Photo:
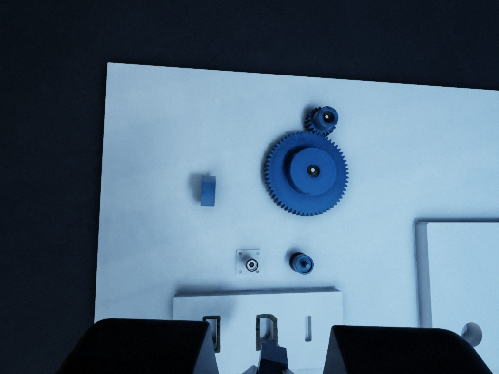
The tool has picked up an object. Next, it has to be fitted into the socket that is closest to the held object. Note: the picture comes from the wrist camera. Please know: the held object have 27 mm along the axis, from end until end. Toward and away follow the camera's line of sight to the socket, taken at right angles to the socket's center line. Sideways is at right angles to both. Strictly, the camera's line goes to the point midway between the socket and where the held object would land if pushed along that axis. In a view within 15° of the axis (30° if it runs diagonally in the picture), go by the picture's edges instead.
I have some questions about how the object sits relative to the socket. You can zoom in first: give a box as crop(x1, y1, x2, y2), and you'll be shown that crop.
crop(210, 264, 320, 374)
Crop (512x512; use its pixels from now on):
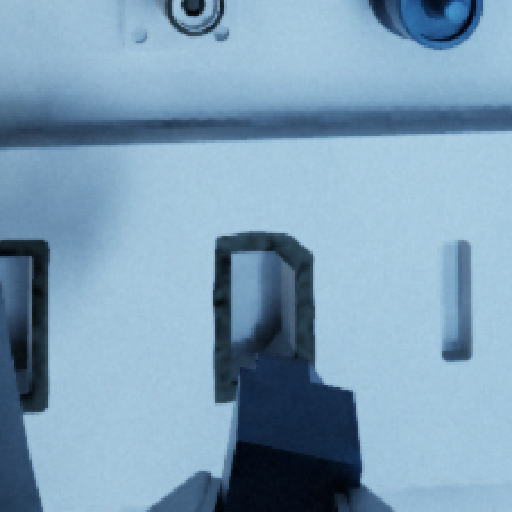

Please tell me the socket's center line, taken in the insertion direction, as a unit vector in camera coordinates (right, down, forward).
[-0.15, 0.10, 0.98]

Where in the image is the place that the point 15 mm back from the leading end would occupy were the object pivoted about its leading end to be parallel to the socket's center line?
[311, 498]

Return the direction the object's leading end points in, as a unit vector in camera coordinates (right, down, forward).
[0.07, 0.07, 1.00]

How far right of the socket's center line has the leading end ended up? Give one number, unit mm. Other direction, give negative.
-5.1

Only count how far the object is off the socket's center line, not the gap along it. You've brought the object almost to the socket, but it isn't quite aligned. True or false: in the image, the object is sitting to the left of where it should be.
True

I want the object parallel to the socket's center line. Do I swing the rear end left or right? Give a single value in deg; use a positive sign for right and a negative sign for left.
12

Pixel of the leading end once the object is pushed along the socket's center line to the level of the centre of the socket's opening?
[207, 285]

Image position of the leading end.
[279, 433]

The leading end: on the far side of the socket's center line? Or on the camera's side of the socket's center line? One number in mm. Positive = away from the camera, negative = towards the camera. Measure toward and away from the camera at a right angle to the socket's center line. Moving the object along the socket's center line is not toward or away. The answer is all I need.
-8.1

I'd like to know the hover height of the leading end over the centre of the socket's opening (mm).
48.5 mm

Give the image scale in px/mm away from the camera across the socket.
7.0

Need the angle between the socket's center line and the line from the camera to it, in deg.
22°

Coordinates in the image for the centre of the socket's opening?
[264, 316]

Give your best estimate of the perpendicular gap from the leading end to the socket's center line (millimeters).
9.6 mm

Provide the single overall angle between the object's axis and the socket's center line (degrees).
12°
